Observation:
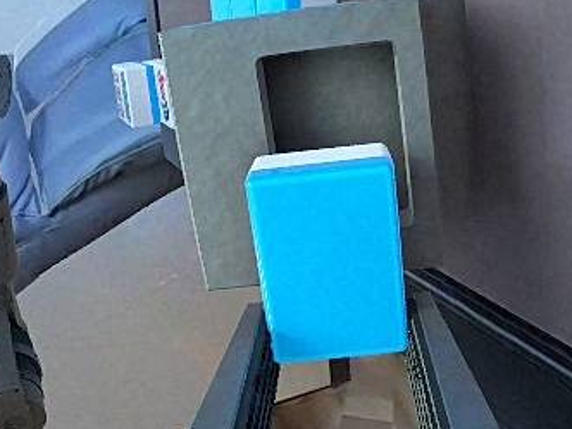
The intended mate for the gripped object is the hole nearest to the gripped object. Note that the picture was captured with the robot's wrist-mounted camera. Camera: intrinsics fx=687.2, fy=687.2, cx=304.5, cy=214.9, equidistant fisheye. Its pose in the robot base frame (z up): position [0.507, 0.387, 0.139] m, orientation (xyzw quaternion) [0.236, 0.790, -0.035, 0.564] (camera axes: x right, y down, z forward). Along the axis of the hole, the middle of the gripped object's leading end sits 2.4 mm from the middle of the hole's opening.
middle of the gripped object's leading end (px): (330, 238)
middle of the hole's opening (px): (336, 143)
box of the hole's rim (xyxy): [253, 39, 414, 240]
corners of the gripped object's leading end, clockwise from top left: (252, 156), (386, 141), (401, 313), (278, 326)
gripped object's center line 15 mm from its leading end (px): (330, 256)
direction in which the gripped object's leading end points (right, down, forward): [0.03, -0.29, 0.96]
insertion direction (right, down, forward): [0.06, -0.32, 0.95]
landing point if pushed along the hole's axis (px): (330, 235)
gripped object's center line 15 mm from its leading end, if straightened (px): (328, 258)
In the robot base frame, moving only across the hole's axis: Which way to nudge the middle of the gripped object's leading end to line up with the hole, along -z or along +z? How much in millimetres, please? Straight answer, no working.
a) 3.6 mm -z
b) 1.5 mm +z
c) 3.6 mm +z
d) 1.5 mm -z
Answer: a
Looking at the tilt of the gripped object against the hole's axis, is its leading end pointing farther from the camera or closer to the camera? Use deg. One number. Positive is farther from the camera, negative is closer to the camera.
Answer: 2
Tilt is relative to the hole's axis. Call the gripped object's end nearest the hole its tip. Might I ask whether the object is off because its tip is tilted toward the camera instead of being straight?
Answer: No
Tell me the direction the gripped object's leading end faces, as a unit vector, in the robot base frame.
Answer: [0.71, -0.55, -0.44]
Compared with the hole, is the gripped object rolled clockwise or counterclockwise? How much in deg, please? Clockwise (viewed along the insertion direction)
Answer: 1° clockwise
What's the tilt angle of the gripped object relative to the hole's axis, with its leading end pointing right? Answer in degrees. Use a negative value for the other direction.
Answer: -1
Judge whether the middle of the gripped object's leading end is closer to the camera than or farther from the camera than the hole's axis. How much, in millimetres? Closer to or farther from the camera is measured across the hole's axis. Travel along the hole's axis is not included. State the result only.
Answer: 26.7 mm farther
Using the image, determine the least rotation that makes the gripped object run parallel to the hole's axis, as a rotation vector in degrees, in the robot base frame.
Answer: [0, 2, -2]
